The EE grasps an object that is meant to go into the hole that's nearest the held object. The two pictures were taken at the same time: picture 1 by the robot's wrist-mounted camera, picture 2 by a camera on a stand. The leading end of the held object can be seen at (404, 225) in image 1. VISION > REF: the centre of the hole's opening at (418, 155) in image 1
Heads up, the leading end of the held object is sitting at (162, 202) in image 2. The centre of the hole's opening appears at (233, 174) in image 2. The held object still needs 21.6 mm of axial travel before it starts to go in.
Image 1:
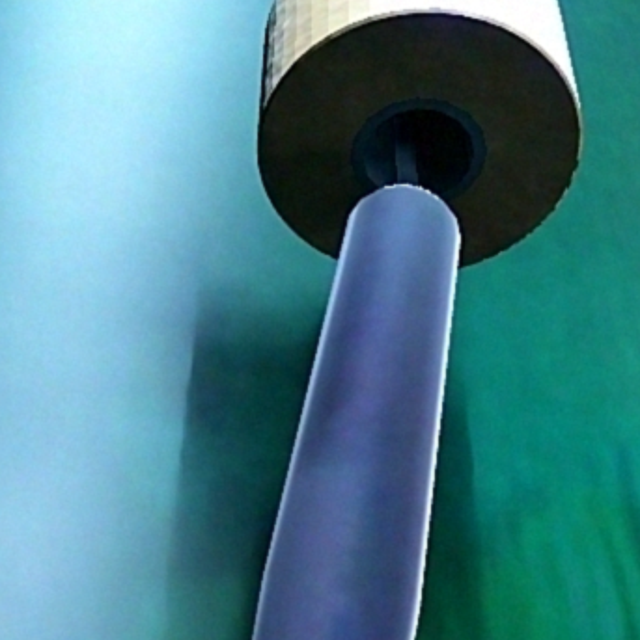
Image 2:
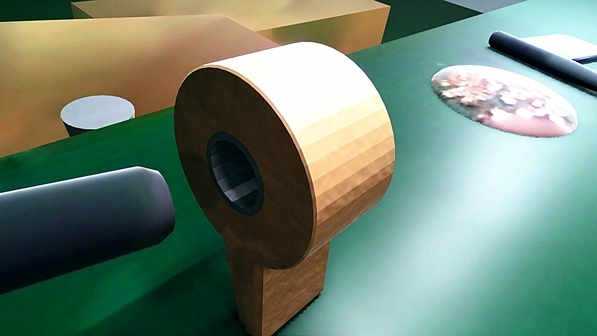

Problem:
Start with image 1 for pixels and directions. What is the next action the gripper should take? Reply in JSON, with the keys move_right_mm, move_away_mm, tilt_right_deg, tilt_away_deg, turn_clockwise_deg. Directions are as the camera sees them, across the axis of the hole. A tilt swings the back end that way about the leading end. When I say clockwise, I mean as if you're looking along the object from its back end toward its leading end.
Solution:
{"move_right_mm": 3.5, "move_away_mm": 0.4, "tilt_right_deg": 7, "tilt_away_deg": 9, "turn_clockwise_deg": 0}
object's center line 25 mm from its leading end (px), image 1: (391, 299)
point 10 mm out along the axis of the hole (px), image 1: (420, 186)
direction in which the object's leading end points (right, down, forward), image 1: [0.16, -0.65, 0.75]
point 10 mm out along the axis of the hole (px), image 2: (205, 188)
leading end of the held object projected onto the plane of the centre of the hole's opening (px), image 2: (226, 172)
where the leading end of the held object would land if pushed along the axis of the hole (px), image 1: (400, 155)

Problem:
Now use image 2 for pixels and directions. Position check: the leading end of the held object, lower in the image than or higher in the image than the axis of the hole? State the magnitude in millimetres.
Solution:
1.7 mm higher

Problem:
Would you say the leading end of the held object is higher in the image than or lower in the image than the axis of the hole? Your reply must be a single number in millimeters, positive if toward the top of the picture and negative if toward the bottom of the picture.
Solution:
1.7
